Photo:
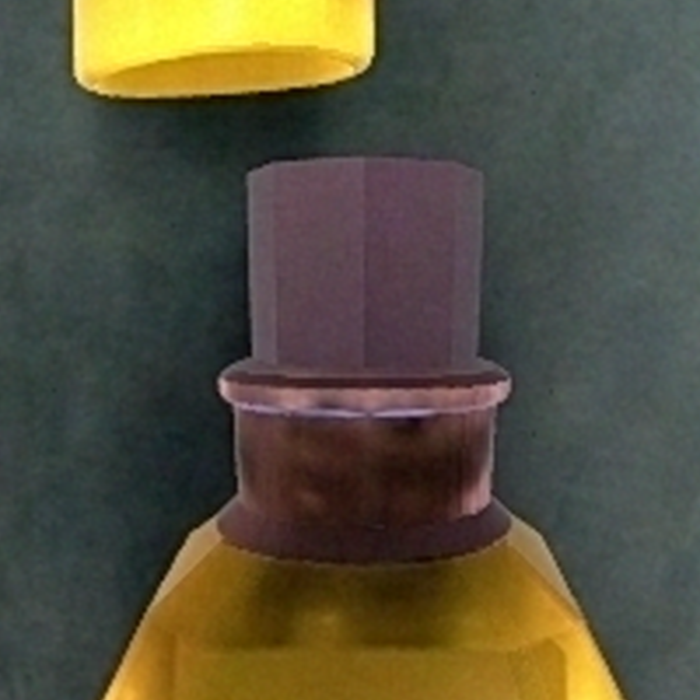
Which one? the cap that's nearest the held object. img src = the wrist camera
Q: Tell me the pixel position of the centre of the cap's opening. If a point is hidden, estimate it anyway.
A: (224, 75)
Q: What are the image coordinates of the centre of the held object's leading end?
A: (365, 167)
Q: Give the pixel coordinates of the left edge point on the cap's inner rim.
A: (97, 89)
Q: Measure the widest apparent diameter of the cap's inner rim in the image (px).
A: 255 px
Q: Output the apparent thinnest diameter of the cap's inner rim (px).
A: 41 px
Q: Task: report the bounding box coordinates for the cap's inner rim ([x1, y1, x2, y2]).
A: [96, 51, 351, 95]
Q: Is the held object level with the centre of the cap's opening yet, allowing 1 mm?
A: No
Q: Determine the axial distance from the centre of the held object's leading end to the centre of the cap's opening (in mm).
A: 11.3 mm
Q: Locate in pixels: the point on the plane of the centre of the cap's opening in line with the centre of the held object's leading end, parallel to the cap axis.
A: (365, 71)
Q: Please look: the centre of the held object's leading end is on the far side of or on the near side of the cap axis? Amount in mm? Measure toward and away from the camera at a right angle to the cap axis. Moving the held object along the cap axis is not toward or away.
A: Far side, 0.6 mm
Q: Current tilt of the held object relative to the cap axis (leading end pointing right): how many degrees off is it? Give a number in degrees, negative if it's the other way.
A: 0
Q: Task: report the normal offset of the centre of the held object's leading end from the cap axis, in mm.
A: 14.2 mm
